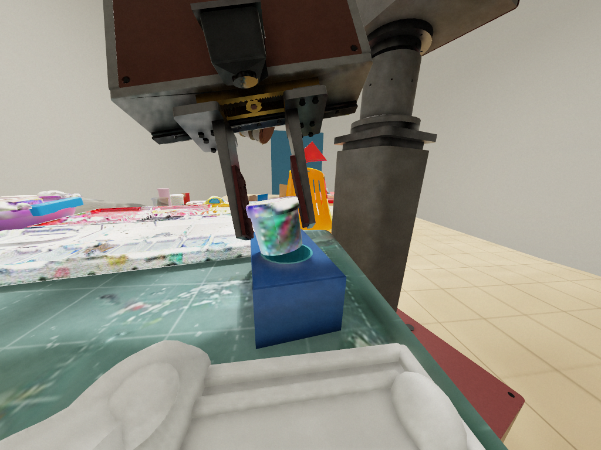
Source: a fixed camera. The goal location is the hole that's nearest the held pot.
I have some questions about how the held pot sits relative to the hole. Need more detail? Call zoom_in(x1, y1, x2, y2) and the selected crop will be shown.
zoom_in(210, 190, 320, 300)
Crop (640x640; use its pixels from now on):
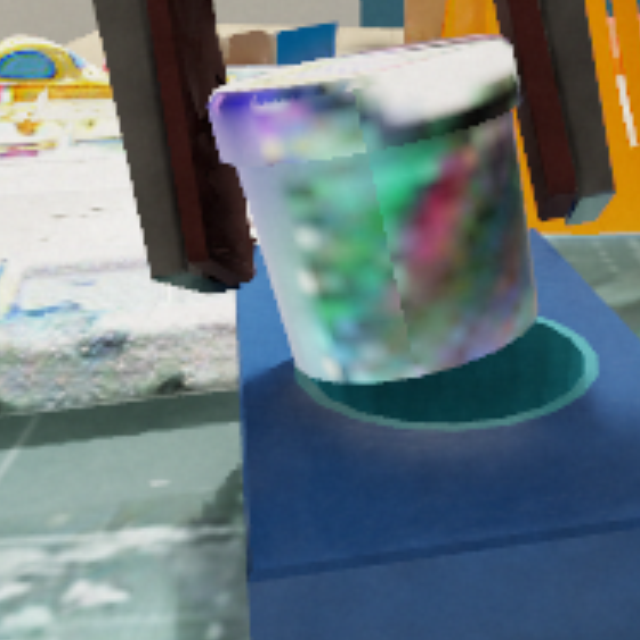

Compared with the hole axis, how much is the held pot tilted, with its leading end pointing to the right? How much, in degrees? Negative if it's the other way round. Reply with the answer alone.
11.1

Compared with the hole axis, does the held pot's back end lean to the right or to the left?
left

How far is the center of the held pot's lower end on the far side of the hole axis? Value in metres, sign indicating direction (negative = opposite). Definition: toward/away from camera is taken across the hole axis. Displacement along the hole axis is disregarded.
-0.0004

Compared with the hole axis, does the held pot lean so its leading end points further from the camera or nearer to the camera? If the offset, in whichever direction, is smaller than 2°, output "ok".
nearer

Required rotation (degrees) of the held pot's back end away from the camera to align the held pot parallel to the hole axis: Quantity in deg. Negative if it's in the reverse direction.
-3.1
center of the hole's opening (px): x=447, y=358
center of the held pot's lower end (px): x=417, y=330
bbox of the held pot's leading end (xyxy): [294, 286, 539, 383]
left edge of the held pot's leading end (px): x=294, y=354
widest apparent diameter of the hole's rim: 277 px
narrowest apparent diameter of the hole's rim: 116 px
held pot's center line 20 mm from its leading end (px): x=381, y=161
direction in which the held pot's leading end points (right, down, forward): [0.17, 0.96, 0.24]
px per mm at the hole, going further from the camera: 3.6
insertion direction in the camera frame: [-0.02, 0.96, 0.28]
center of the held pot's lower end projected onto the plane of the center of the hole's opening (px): x=417, y=360
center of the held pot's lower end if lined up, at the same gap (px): x=447, y=328
